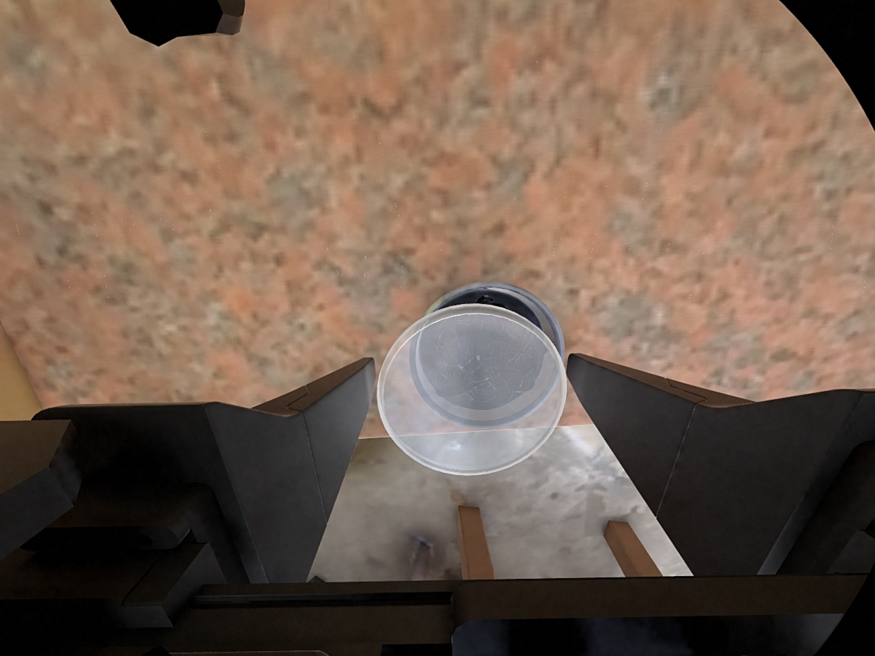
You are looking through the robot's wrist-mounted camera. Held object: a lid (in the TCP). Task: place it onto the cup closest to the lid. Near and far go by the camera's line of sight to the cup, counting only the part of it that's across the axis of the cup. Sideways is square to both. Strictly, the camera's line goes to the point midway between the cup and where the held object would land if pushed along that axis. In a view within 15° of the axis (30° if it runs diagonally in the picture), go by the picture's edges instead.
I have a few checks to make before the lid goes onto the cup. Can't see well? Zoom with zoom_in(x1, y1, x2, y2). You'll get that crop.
zoom_in(320, 190, 650, 520)
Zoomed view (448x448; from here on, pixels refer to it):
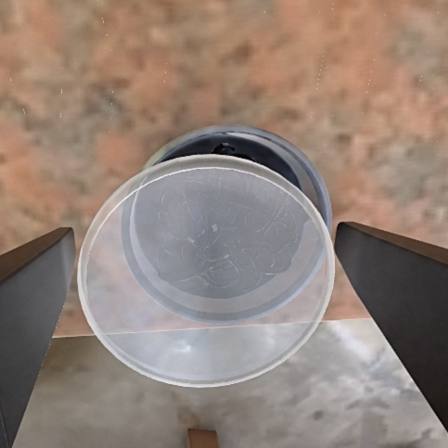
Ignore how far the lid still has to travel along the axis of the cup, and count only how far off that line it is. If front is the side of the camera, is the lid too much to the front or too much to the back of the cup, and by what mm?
Too much to the back, 4.6 mm.
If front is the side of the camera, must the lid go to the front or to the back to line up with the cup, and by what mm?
To the front, 4.6 mm.
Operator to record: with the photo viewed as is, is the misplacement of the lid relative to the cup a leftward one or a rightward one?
Leftward
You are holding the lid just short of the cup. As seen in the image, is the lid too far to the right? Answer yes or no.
No
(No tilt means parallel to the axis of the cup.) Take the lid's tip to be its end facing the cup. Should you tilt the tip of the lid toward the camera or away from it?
away
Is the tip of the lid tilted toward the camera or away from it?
toward
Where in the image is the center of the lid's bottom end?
(204, 275)
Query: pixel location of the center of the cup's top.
(226, 232)
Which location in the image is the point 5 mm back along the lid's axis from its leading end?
(206, 283)
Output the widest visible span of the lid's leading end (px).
248
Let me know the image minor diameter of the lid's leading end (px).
219
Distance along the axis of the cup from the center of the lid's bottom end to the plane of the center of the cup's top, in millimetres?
16.5 mm
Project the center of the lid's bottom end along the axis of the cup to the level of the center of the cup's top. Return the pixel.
(198, 254)
